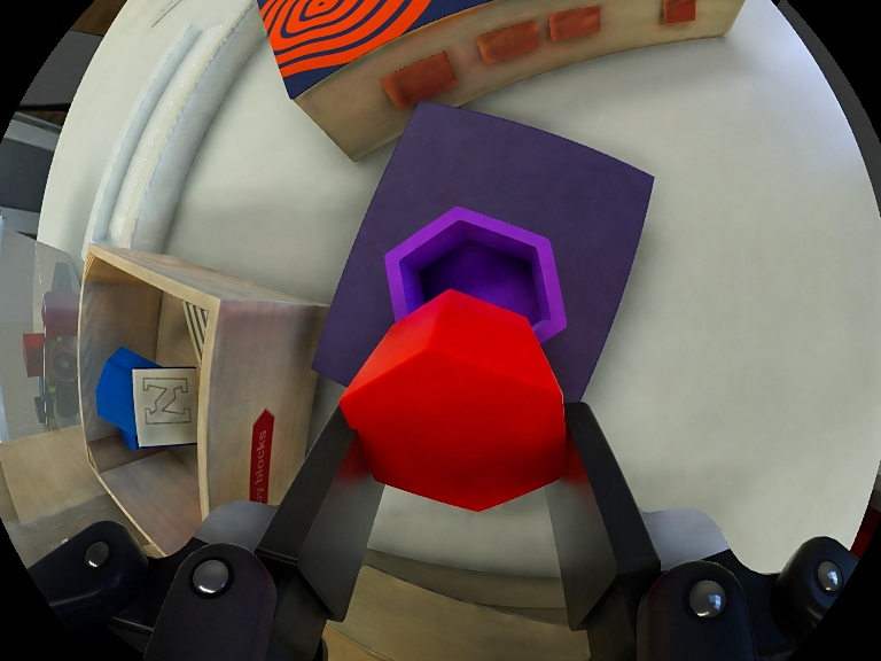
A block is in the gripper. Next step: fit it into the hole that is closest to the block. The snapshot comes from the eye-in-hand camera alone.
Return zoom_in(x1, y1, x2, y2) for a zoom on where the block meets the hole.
zoom_in(220, 100, 680, 560)
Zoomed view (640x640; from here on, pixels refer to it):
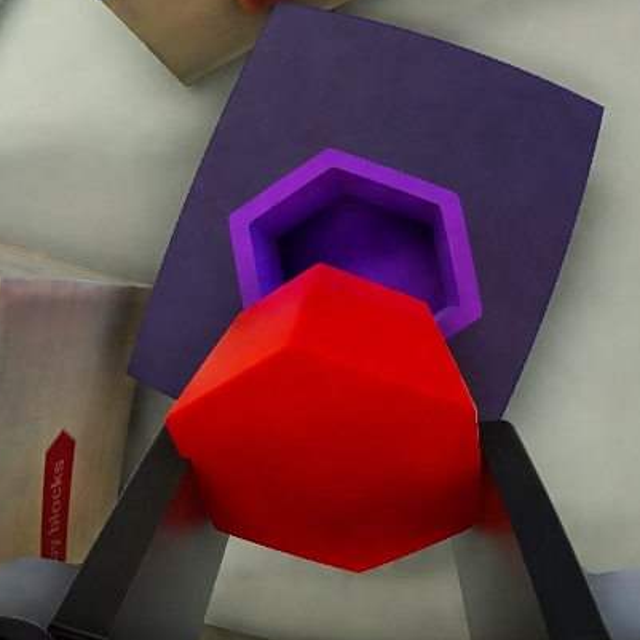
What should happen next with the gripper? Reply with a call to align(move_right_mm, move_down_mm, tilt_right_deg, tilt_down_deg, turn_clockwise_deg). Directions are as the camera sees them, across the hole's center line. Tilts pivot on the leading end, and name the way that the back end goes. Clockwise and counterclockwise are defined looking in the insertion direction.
align(1.4, -17.5, -5, -18, 0)
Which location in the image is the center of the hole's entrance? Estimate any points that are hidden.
[351, 262]
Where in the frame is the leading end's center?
[341, 350]
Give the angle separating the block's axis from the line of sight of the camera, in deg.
23
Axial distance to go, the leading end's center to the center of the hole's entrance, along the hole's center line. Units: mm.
Hard to tell when looking along the axis: roughly 2 to 13 mm. A side view would help.
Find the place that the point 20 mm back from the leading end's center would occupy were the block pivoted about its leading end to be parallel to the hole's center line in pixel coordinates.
[326, 362]
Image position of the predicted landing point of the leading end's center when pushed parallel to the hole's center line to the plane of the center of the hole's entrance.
[344, 347]
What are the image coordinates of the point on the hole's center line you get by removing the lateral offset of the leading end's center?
[349, 259]
